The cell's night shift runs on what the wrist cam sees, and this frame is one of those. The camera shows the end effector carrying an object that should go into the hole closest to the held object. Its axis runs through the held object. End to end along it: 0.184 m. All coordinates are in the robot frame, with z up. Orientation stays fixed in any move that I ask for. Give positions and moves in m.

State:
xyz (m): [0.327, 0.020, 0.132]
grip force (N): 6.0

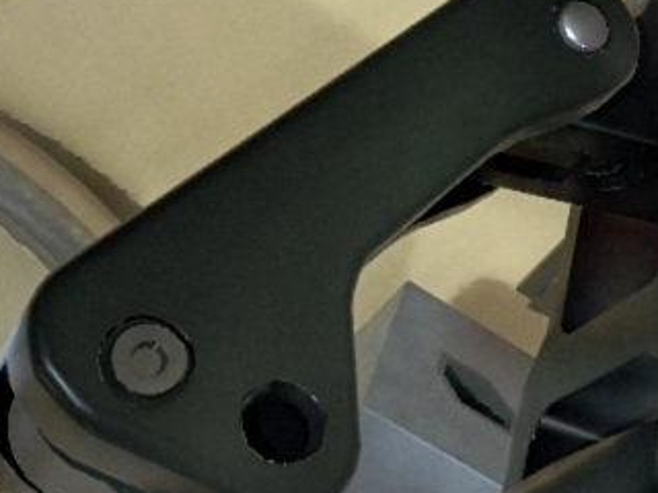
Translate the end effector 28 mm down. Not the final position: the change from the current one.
[0.000, 0.000, -0.028]
